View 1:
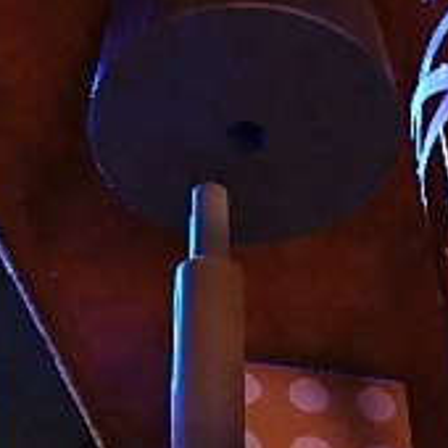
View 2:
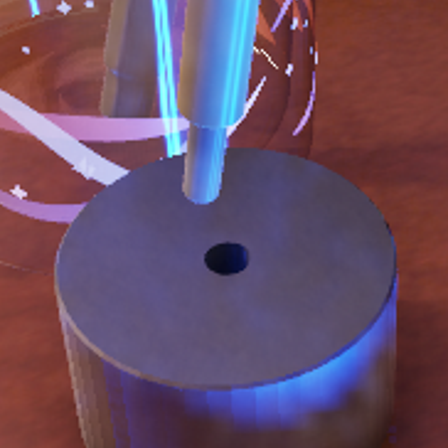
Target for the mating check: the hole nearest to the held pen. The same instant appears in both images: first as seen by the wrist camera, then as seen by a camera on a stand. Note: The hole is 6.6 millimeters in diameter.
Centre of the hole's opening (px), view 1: (245, 137)
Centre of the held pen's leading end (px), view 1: (210, 192)
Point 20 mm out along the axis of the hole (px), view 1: (247, 219)
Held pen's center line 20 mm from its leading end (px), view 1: (209, 309)
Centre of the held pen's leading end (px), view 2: (200, 193)
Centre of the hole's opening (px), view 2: (227, 258)
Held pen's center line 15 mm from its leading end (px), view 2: (211, 104)
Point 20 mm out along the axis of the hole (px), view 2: (219, 156)
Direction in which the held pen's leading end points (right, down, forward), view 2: [-0.20, 0.73, 0.65]
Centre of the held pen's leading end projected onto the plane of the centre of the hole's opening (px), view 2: (209, 290)
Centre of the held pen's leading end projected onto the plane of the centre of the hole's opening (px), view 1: (211, 115)
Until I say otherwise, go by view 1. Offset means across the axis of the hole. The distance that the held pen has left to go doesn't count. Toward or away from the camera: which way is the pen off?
Toward the camera
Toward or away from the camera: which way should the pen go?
Away from the camera
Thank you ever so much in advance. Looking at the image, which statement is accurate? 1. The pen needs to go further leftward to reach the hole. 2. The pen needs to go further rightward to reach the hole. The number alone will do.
2
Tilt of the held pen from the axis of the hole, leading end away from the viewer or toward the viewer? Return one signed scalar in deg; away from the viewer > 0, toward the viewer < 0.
-9
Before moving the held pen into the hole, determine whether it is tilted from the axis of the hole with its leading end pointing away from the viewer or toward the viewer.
Toward
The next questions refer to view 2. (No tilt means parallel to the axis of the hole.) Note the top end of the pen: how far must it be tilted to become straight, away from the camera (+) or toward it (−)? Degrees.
-3°
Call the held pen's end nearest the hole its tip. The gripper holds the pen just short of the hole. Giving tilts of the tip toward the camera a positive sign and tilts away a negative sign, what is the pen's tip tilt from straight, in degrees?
+3°
